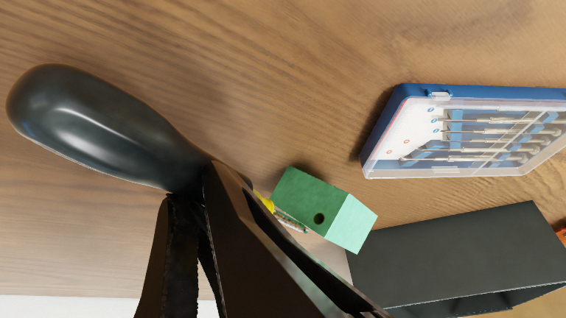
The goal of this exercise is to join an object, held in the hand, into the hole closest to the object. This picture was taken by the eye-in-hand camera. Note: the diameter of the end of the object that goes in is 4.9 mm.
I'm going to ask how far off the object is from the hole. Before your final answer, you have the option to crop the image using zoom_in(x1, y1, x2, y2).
zoom_in(240, 190, 340, 290)
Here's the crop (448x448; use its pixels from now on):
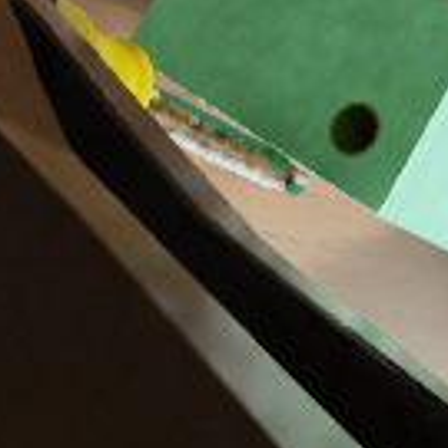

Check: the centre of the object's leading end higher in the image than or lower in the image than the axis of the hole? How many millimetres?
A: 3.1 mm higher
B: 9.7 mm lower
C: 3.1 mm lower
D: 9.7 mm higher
B

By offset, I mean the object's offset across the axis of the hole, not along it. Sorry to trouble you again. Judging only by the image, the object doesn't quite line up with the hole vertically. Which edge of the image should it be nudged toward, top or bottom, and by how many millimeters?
Top, 9.7 mm

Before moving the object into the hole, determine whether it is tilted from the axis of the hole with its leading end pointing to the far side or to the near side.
Far side

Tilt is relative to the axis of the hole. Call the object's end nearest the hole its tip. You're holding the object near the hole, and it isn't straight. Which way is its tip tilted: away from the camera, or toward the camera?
away

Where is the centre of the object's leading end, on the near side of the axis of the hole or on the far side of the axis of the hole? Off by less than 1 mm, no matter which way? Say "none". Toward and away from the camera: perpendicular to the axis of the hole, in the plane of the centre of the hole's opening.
Far side
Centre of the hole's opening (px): (354, 129)
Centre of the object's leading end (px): (304, 184)
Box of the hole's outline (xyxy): [332, 105, 376, 153]
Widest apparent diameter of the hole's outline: 50 px
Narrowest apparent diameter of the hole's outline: 42 px
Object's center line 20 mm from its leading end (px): (234, 149)
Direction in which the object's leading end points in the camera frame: [0.49, 0.40, 0.77]
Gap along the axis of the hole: 1.8 mm
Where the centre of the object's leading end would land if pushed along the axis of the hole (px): (311, 188)
